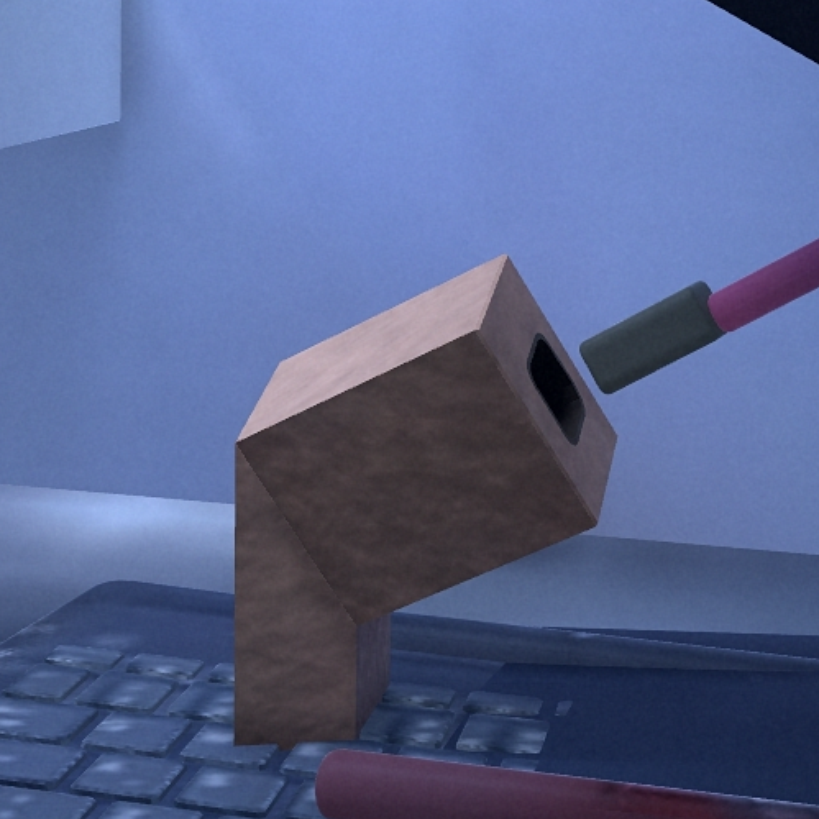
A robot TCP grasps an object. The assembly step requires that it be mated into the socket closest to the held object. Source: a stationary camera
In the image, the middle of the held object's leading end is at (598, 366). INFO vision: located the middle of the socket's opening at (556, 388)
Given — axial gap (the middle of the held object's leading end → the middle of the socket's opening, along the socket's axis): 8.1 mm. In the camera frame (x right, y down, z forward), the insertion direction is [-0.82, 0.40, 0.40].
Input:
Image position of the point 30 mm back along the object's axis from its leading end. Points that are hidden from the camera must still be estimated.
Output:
(749, 288)

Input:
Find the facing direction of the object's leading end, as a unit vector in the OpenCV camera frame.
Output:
[-0.76, 0.44, 0.47]

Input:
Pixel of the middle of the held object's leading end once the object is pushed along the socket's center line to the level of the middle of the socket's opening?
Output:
(556, 385)

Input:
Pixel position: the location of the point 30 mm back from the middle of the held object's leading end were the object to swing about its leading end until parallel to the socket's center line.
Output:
(757, 294)

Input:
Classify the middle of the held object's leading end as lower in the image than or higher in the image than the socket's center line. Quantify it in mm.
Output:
higher, 0.4 mm

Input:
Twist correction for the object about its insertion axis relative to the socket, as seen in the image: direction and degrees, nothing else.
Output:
counterclockwise 18°

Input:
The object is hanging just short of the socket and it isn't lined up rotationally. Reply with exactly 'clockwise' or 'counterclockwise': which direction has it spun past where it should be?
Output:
clockwise

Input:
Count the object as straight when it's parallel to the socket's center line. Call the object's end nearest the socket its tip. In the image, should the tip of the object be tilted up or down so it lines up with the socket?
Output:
up

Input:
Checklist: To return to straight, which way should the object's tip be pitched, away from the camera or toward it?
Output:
The tip should be pitched 5° toward the camera.

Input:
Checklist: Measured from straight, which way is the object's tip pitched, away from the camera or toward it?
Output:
The tip is pitched 5° away from the camera.
